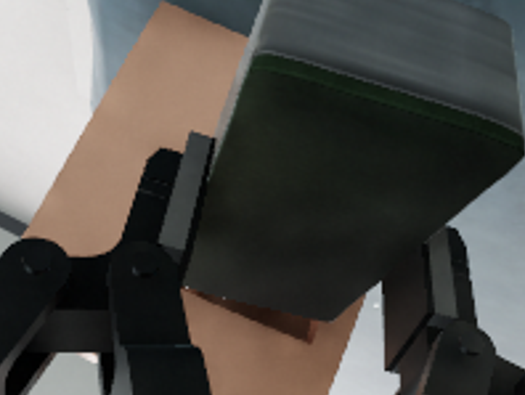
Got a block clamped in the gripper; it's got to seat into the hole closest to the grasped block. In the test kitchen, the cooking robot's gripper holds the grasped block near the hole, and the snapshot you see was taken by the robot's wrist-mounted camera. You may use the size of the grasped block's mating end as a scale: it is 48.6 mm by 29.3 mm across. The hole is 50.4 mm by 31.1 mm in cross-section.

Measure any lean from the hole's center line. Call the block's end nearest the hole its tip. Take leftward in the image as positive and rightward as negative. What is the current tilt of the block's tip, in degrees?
3°
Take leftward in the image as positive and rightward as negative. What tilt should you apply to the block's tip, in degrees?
-3°
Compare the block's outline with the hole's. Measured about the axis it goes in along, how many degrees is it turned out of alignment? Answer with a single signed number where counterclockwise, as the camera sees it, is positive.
+10 degrees
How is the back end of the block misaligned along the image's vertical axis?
Tilted up
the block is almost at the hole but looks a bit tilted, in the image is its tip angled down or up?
its tip is angled down.
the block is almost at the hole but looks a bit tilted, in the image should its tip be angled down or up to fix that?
its tip should be angled up.
